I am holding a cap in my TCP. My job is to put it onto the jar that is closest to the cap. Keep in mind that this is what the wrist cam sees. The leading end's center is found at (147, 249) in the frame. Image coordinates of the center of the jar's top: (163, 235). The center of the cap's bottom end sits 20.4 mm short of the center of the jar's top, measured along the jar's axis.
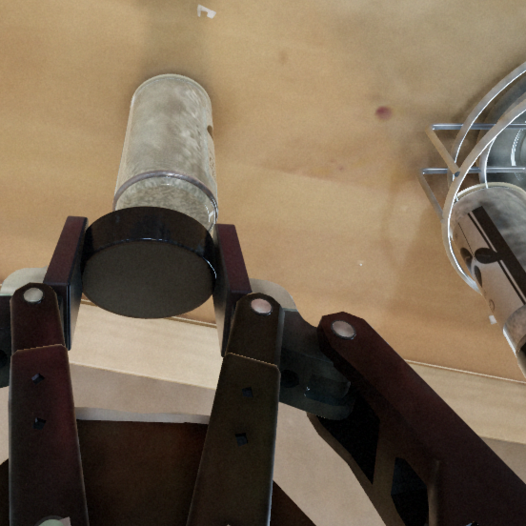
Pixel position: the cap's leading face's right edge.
(214, 252)
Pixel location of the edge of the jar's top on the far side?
(160, 269)
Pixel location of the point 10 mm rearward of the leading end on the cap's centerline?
(146, 276)
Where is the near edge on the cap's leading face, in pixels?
(150, 205)
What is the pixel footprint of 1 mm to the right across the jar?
2.6
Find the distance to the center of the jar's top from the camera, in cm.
20.2 cm
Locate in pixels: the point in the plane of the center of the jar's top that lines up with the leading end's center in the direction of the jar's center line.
(151, 204)
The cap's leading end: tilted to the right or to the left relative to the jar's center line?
Left
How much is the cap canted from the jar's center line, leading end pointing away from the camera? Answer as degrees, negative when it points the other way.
-5
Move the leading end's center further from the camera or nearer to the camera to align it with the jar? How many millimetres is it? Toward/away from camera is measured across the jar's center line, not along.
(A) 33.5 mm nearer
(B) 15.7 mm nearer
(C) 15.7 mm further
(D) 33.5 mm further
C
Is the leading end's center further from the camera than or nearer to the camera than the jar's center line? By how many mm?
Nearer, 15.7 mm
